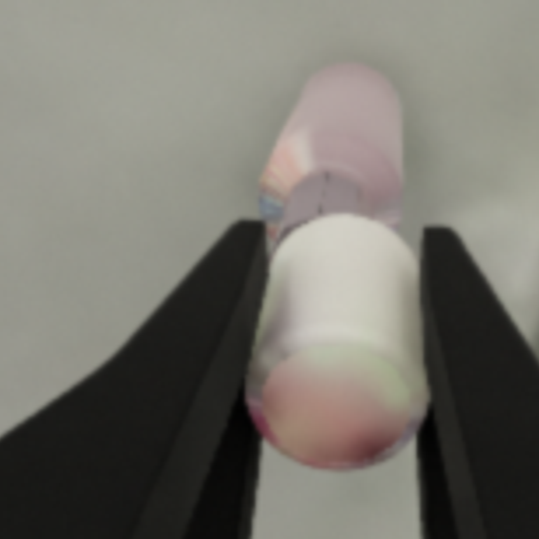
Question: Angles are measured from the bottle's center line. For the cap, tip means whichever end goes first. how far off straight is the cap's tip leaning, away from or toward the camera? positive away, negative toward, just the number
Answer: -7.3°
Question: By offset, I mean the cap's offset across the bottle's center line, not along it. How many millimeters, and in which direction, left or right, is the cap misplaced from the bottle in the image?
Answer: 3.4 mm, right
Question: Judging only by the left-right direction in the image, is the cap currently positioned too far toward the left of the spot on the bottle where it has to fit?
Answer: No
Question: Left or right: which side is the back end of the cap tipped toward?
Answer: Right
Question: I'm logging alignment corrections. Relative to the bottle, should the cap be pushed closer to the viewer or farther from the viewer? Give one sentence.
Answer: It should be pushed farther from the viewer.
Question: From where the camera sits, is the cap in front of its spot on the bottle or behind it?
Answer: in front
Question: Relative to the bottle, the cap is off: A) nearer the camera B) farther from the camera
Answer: A
